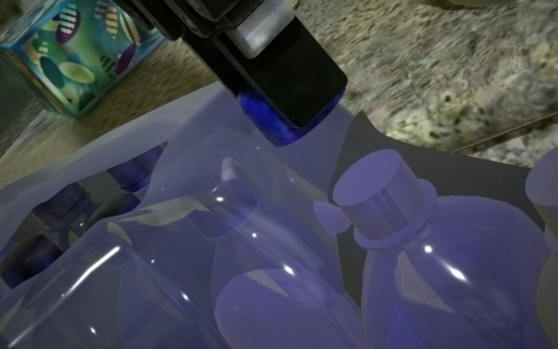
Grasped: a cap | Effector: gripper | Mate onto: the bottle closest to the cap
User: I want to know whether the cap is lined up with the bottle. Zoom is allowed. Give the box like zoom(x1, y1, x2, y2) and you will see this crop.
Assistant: zoom(240, 40, 470, 270)
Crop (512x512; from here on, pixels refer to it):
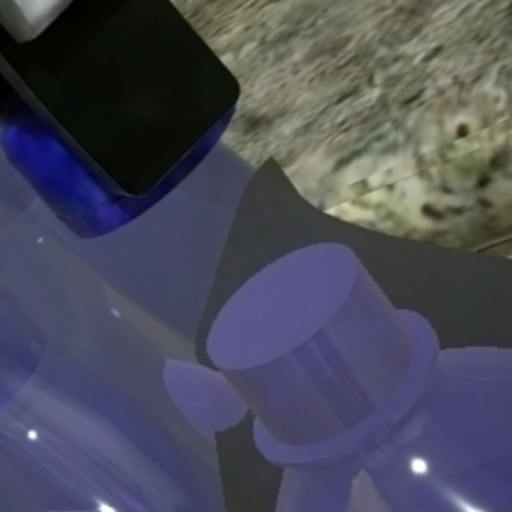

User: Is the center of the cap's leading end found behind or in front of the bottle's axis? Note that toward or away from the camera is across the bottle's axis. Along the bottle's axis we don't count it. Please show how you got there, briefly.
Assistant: Lower end at (153, 161), bottle at (280, 304)
Gap along the axis ≈ 28.1 mm
Pushed straight on, it lands at (261, 302)
Its miss has a component of 13.8 px away from the viewer
Scale that way ≈ 3.11 px/mm
Offset = 13.8 / 3.11 = 4.4 mm
So: Behind

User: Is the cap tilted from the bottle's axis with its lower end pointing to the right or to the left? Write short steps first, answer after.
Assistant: Lower end at (153, 161)
10 mm back along its center line: (107, 110)
If it were straight, that would be at (112, 108)
The difference has a component of 5.2 px to the left
At about 7.15 px/mm, that's 5.2 / 7.15 = 0.7 mm
Its back end leans asin(0.7 / 10) = 4° that way, so its lower end points to the right
So: Right
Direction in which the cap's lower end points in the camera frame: [0.65, 0.69, 0.33]
